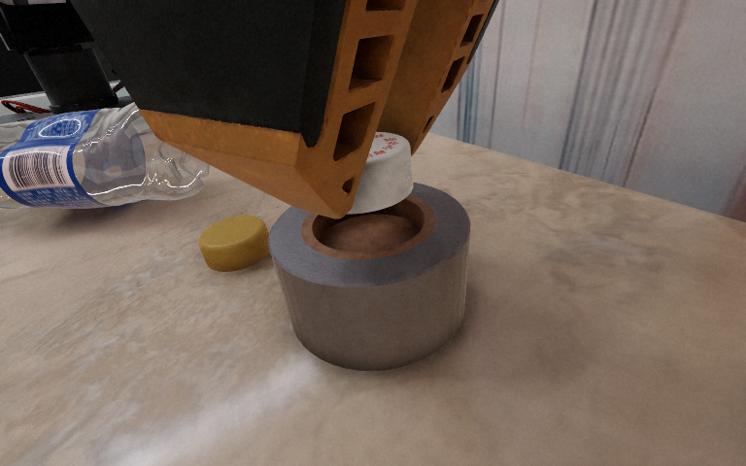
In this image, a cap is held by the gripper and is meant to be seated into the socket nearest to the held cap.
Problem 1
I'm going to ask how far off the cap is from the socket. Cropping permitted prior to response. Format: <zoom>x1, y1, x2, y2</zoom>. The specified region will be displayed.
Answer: <zoom>250, 110, 470, 330</zoom>
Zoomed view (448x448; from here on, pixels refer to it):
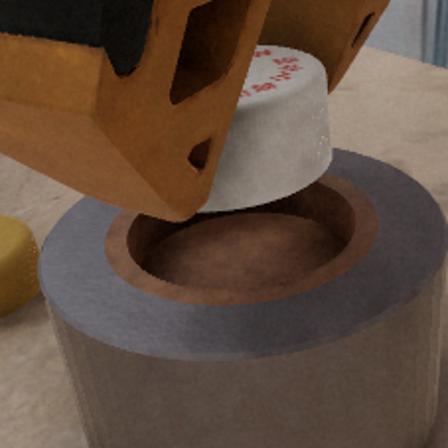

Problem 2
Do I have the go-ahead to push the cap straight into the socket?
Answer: Yes. It's lined up and straight, so push it straight in.
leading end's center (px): (225, 162)
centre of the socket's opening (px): (240, 223)
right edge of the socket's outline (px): (353, 210)
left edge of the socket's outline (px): (126, 236)
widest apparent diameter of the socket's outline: 230 px
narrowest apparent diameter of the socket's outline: 115 px
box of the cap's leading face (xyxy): [120, 122, 332, 212]
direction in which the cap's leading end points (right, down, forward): [0.11, 0.85, 0.51]
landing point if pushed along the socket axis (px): (232, 220)
